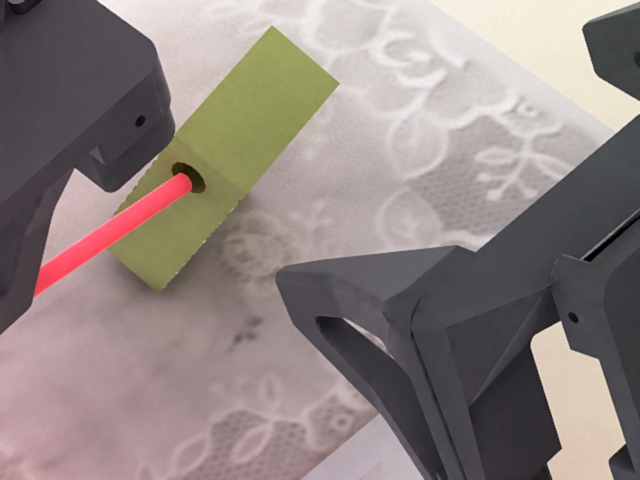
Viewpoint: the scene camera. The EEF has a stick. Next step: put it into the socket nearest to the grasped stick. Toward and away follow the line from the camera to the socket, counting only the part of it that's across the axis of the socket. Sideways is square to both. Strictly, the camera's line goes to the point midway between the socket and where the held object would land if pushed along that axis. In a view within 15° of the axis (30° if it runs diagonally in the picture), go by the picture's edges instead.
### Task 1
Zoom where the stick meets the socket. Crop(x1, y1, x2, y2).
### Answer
crop(80, 120, 240, 280)
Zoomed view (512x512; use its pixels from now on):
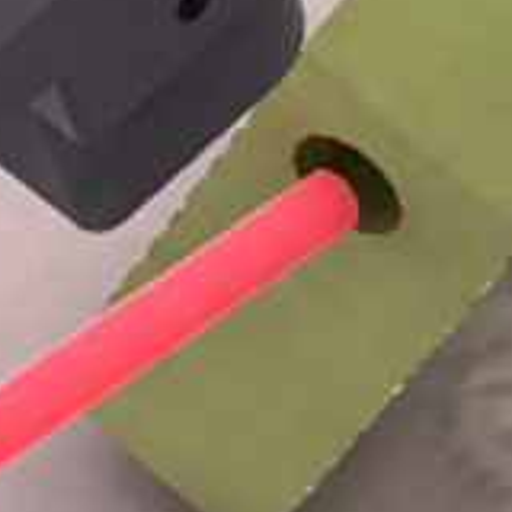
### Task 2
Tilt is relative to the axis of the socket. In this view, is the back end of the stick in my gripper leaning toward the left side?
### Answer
Yes
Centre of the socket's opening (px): (347, 185)
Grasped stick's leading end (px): (339, 195)
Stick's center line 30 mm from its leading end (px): (26, 407)
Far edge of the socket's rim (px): (324, 211)
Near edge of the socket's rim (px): (370, 159)
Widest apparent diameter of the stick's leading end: 67 px
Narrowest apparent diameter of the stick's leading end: 31 px
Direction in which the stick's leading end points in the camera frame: [0.70, -0.51, 0.50]
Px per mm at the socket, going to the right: 13.8
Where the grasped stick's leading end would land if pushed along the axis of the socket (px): (350, 183)
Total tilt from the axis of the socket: 13°
